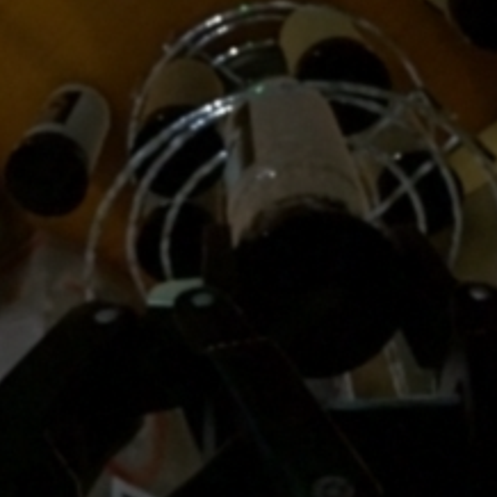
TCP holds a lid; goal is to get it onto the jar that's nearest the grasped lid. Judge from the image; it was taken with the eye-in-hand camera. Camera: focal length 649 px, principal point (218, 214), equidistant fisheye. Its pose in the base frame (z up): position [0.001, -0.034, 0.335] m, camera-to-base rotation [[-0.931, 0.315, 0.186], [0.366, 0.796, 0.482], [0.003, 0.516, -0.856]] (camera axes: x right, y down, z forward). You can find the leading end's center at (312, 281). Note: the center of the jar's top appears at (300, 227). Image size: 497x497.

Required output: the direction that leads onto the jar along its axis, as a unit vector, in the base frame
[0.00, 0.00, -1.00]
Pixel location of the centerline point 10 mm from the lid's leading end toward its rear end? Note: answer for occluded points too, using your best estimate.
(318, 297)
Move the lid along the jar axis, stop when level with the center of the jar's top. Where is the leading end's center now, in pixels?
(302, 228)
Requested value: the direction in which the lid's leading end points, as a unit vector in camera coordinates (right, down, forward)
[0.00, -0.29, 0.96]
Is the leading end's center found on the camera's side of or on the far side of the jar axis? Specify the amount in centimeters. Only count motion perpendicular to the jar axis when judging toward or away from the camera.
far side, 0.05 cm
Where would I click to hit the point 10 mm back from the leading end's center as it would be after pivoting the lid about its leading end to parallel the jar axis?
(317, 305)
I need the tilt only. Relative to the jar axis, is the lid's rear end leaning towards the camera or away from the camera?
towards
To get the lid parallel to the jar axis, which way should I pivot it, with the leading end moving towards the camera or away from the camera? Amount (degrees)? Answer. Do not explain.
towards, 14 deg
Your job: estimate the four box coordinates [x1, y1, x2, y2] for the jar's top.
[229, 163, 370, 284]
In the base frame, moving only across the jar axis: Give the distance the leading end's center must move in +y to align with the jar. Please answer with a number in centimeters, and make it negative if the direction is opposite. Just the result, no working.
-0.05
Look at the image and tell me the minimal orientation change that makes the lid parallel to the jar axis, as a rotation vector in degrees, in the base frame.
[-13, 5, 0]
